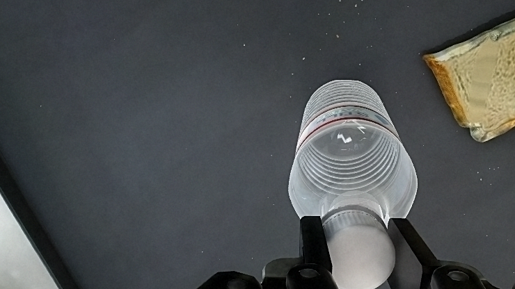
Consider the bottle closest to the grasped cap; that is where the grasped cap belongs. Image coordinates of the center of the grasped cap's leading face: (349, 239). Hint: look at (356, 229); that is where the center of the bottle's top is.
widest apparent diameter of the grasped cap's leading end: 77 px
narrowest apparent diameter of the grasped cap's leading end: 69 px
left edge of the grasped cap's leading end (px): (311, 244)
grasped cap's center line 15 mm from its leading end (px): (357, 258)
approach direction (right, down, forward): [0.12, -0.37, 0.92]
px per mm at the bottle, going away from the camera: 2.3
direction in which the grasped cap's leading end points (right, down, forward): [0.00, -0.31, 0.95]
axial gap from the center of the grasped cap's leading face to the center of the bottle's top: 17 mm
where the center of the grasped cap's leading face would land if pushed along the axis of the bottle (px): (347, 219)

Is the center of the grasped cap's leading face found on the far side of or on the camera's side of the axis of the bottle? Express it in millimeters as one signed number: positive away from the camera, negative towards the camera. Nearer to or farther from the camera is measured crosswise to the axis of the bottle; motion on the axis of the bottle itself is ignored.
-5

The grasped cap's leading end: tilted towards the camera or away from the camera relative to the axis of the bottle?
away

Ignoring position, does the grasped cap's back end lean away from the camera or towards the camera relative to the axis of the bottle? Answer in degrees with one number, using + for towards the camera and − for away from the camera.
2

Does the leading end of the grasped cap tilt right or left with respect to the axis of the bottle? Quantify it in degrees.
left, 8°

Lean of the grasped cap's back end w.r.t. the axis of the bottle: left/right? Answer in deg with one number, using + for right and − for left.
8
